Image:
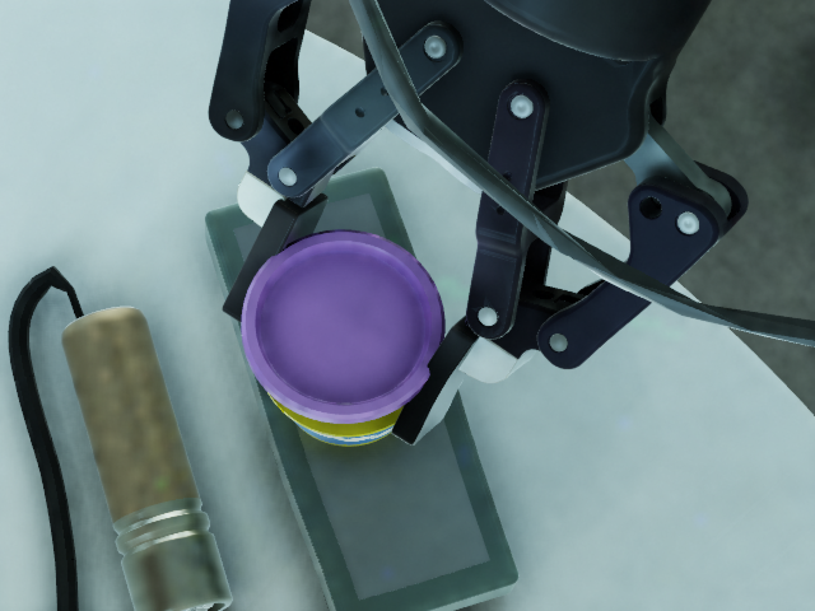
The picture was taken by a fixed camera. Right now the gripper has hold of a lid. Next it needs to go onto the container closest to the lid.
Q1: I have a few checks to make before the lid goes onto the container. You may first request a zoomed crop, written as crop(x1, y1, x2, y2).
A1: crop(200, 180, 540, 520)
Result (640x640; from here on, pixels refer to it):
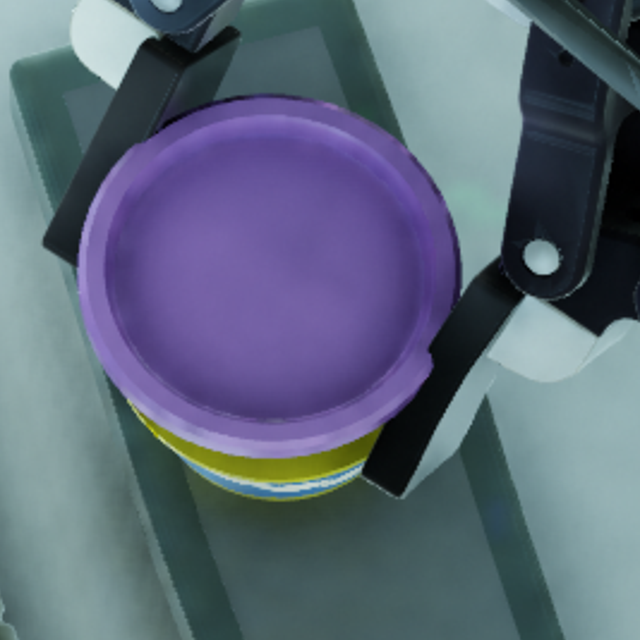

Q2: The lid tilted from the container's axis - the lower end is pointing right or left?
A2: left

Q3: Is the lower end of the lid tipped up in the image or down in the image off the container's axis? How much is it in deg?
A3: down, 4°

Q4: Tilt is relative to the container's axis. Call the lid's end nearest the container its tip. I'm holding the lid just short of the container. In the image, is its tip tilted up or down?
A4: Down
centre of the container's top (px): [278, 314]
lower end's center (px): [268, 280]
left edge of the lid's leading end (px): [77, 276]
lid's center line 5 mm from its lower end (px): [270, 269]
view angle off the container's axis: 13°
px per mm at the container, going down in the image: 7.0

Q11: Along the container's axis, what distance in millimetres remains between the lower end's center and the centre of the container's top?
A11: Unclear when looking along the axis: roughly 3 to 86 mm. A look from the side would help.
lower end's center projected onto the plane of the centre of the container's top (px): [269, 315]
